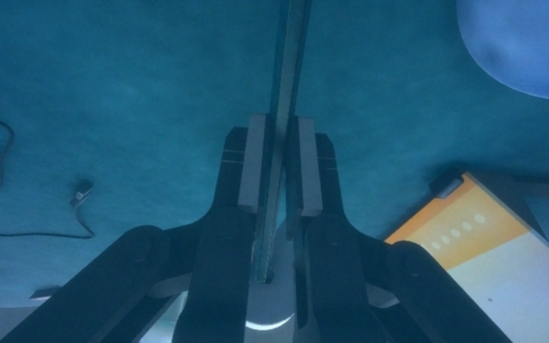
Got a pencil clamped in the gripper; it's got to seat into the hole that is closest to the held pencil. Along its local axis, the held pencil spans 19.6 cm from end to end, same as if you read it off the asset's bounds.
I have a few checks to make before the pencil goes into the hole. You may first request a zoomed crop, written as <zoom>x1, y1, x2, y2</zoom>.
<zoom>200, 210, 300, 310</zoom>
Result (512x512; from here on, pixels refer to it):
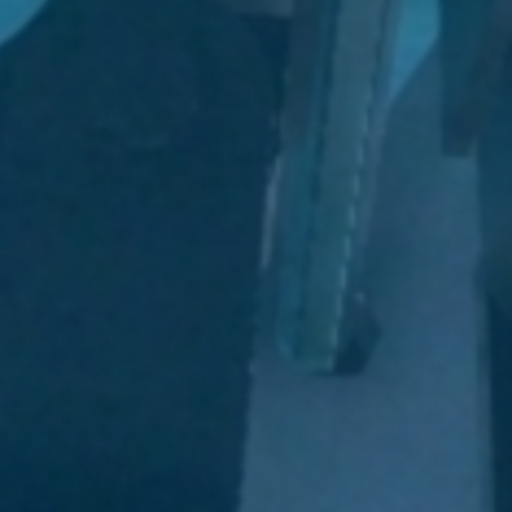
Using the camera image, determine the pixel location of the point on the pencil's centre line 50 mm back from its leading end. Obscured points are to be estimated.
[348, 57]
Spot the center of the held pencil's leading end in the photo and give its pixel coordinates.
[313, 340]
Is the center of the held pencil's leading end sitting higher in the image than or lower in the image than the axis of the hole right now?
Lower
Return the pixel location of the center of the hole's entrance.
[335, 332]
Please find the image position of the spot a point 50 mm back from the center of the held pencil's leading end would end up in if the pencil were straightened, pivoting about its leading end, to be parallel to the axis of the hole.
[343, 188]
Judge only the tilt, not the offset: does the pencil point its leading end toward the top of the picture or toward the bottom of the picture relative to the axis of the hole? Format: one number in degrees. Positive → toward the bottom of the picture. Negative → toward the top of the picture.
15
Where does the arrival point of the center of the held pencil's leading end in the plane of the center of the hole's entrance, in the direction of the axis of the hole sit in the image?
[312, 345]
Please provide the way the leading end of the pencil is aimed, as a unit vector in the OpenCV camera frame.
[-0.10, 0.76, 0.64]
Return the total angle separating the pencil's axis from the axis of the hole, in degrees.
15°
